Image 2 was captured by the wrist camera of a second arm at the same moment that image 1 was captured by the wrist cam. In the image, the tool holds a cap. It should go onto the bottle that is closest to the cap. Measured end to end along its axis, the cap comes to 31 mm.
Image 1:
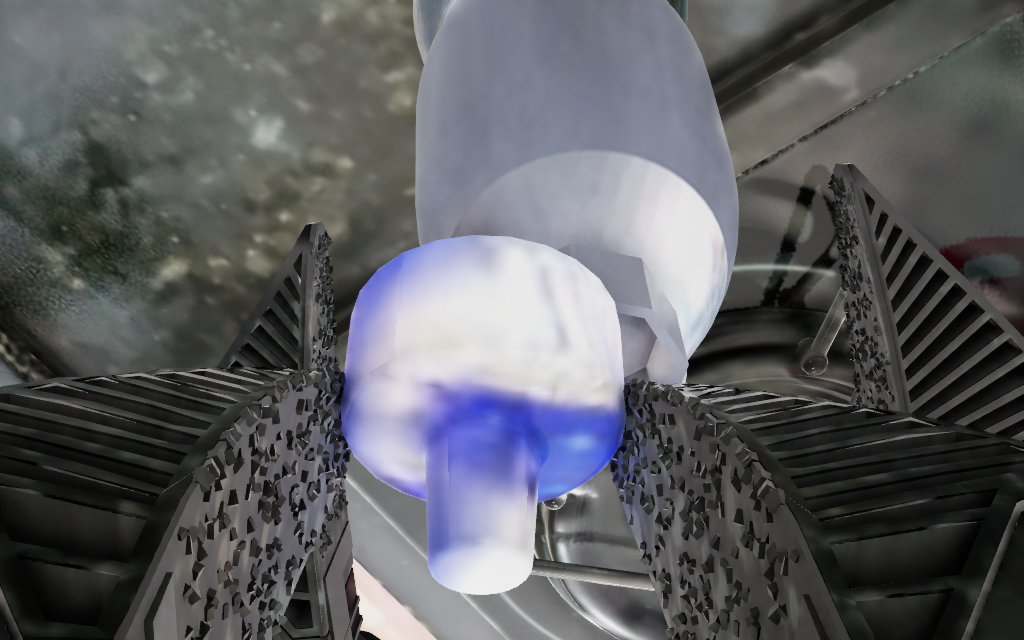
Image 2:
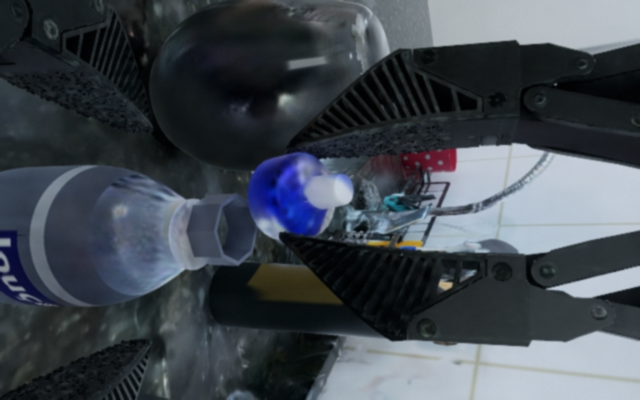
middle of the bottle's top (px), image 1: x=588, y=378
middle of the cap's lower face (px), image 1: x=485, y=327
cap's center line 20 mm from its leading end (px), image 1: x=482, y=475
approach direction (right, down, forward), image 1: [-0.02, -0.54, 0.84]
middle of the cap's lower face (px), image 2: x=279, y=198
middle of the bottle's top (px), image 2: x=237, y=229
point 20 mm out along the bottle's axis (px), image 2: x=287, y=228
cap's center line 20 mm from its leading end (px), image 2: x=319, y=192
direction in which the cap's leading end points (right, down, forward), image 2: [-0.74, 0.10, 0.66]
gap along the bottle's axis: 8.0 mm
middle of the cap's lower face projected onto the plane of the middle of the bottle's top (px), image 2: x=260, y=199
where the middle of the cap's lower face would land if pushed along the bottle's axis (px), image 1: x=485, y=290
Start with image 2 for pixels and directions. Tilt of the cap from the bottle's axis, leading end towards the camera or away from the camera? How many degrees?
15° away
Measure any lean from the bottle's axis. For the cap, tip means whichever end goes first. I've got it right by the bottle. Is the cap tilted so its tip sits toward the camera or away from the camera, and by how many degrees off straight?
Tip away from the camera, 15°
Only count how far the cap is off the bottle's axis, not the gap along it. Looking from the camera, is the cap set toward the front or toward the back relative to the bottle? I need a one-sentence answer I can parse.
It is set toward the back.
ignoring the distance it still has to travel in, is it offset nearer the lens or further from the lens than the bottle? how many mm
further from the lens, 14.8 mm
